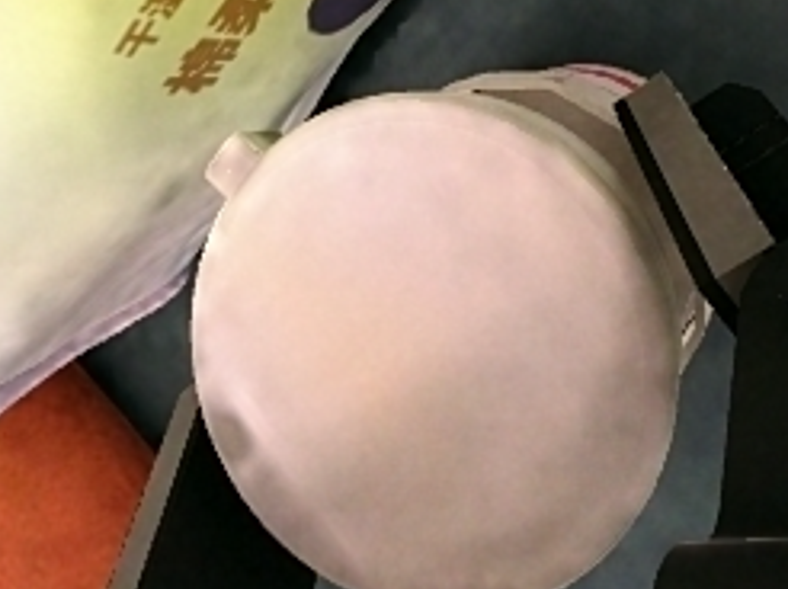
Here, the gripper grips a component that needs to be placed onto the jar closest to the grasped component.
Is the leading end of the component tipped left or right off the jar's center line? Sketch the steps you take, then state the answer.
Leading end at [447, 317]
10 mm back along its center line: [421, 341]
If it were straight, that would be at [411, 349]
The difference has a component of 9.3 px right
At about 8.7 px/mm, that's 9.3 / 8.7 = 1.1 mm
Its back end leans asin(1.1 / 10) = 6° that way, so its leading end points left
=> left

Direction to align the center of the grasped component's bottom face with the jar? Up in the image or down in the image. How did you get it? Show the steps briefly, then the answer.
Leading end at [447, 317], jar at [511, 263]
Gap along the axis ≈ 18.4 mm
Pushed straight on, it lands at [499, 270]
Its miss has a component of 8.9 px down in the image
Scale that way ≈ 7.26 px/mm
Offset = 8.9 / 7.26 = 1.2 mm
=> up

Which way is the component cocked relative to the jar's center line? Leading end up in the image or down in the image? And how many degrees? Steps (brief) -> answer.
Leading end at [447, 317]
10 mm back along its center line: [421, 341]
If it were straight, that would be at [411, 349]
The difference has a component of 10.0 px up in the image
At about 9.22 px/mm, that's 10.0 / 9.22 = 1.1 mm
Its back end leans asin(1.1 / 10) = 6° that way, so its leading end points down in the image
=> down, 6°
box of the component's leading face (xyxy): [247, 91, 682, 551]
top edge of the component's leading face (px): [454, 91]
